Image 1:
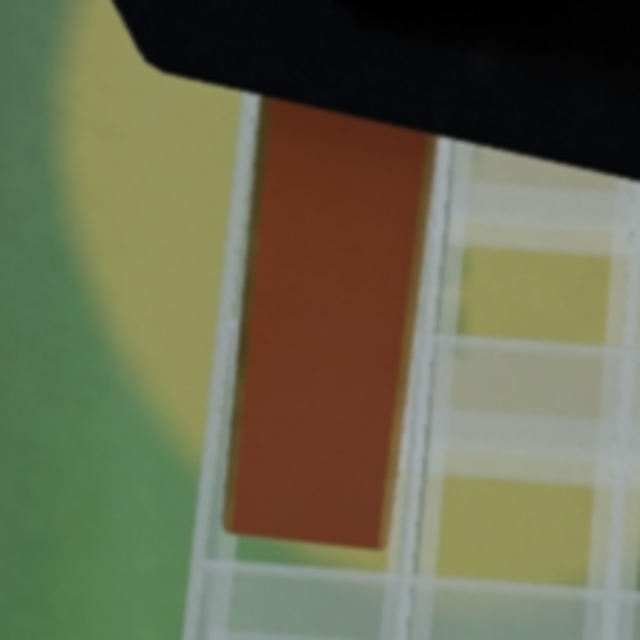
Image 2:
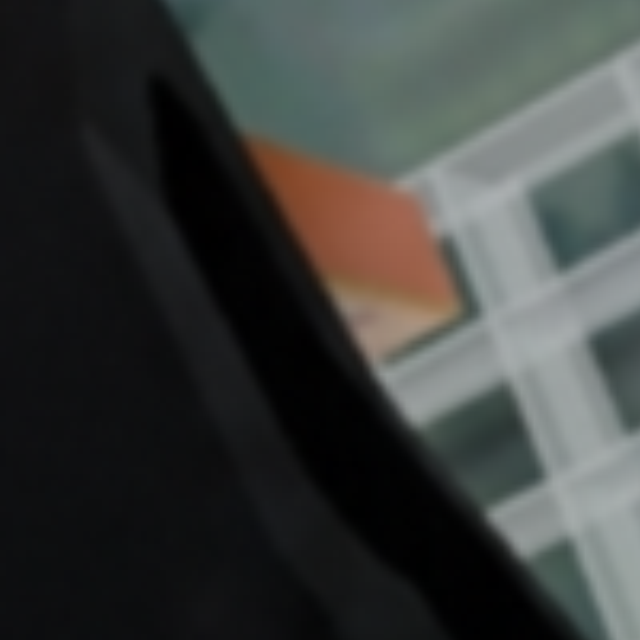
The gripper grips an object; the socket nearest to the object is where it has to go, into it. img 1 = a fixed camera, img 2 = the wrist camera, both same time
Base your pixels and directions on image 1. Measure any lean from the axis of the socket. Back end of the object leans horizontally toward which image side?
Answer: Right
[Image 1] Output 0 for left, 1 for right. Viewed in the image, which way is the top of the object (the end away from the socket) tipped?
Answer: 1
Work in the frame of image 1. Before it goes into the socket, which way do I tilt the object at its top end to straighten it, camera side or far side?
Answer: Camera side
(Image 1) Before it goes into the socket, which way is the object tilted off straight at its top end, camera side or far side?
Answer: Far side
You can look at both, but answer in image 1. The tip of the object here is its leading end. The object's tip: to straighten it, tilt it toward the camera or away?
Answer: Away, by 4.4°.
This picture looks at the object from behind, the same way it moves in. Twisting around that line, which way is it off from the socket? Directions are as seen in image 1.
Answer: Clockwise.
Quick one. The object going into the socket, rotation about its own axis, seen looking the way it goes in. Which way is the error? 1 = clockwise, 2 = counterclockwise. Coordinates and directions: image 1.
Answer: 1
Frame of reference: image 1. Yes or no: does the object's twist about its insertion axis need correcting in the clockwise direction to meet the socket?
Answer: No
